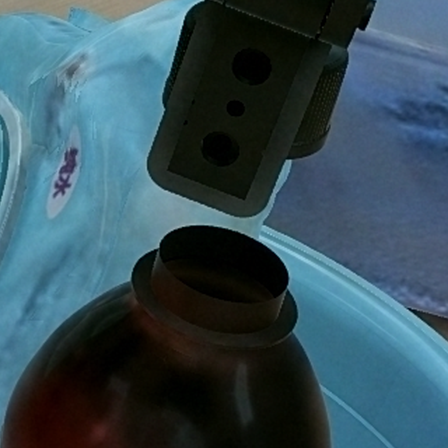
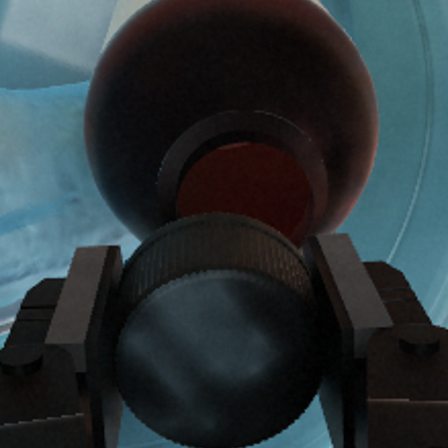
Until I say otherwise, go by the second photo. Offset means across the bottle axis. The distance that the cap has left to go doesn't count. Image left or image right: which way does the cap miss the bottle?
Image left
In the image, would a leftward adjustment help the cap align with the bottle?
No
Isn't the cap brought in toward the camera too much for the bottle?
No
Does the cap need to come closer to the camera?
Yes.
